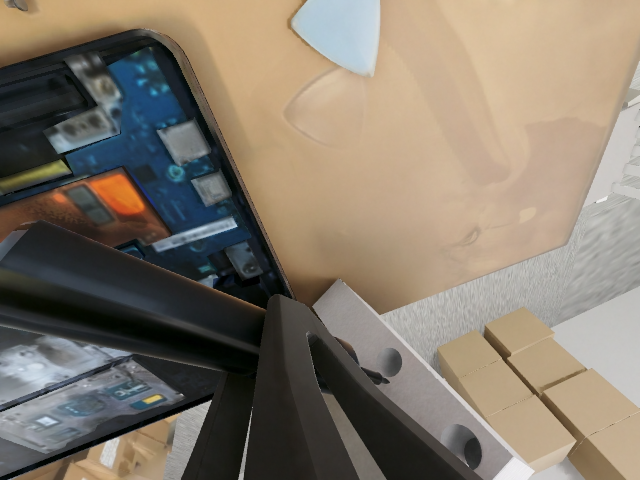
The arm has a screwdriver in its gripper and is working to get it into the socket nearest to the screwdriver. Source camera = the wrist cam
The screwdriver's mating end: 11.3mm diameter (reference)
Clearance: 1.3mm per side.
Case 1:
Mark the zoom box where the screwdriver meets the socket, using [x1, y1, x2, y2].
[330, 330, 450, 450]
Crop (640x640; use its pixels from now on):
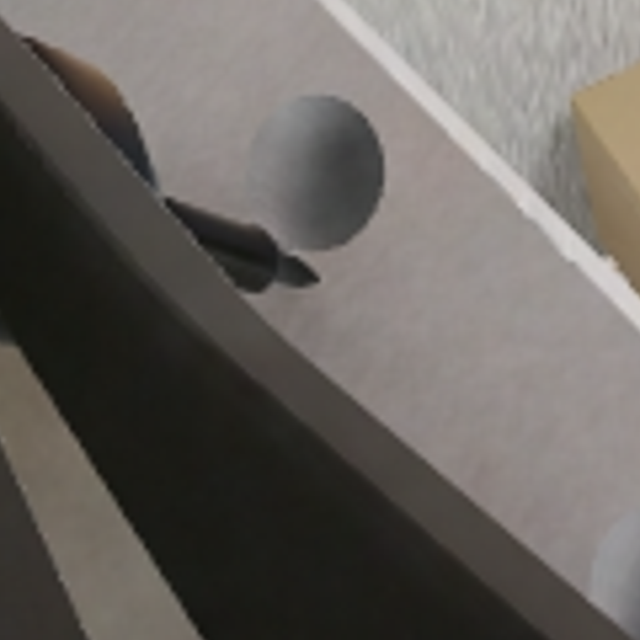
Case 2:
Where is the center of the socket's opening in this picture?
(312, 170)
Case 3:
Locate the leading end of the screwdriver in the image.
(315, 278)
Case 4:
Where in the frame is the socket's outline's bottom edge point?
(327, 251)
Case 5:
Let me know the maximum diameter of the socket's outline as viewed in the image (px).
159
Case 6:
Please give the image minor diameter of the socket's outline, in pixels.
140
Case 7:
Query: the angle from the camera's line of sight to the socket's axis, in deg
30
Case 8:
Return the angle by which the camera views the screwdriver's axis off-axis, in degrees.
30
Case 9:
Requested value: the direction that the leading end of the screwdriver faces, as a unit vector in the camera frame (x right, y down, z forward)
[0.66, 0.47, 0.59]
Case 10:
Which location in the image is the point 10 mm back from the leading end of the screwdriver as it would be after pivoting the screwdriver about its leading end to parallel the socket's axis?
(260, 244)
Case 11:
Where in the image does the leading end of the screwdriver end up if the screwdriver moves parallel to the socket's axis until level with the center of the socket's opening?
(334, 290)
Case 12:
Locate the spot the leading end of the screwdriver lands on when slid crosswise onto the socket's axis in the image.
(294, 157)
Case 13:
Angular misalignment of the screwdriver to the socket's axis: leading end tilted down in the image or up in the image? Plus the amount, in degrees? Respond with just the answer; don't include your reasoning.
5° up
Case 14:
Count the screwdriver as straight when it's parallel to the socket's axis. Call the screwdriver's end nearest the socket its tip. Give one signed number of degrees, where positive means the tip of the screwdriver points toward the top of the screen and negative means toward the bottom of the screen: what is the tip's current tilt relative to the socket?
5
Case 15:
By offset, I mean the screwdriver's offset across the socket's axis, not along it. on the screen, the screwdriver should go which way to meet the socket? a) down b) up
b
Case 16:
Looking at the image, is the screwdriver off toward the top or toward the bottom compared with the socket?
It's off toward the bottom of the image.
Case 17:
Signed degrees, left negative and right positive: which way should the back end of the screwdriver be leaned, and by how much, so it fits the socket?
+6°
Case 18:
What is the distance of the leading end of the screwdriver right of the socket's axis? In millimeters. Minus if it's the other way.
0.0
